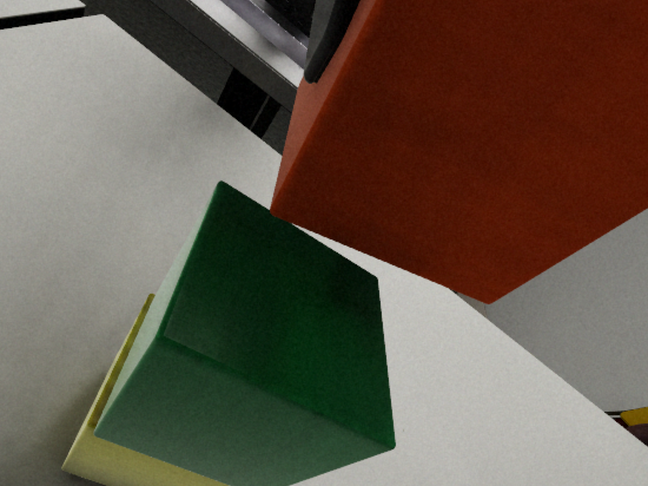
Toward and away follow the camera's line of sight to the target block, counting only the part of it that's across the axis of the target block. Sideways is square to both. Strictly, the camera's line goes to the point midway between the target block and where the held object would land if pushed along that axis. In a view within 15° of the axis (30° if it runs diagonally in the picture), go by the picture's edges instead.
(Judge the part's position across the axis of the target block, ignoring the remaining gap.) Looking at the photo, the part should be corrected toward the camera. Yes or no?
Yes
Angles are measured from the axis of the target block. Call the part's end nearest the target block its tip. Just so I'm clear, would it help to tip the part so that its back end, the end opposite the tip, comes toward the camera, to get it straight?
No
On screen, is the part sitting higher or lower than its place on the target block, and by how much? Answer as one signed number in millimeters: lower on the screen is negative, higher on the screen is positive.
+5 mm
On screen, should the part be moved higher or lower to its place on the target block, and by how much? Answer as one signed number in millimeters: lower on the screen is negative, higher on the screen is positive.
-5 mm
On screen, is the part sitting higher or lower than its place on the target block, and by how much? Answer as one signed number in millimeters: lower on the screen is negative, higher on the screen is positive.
+5 mm
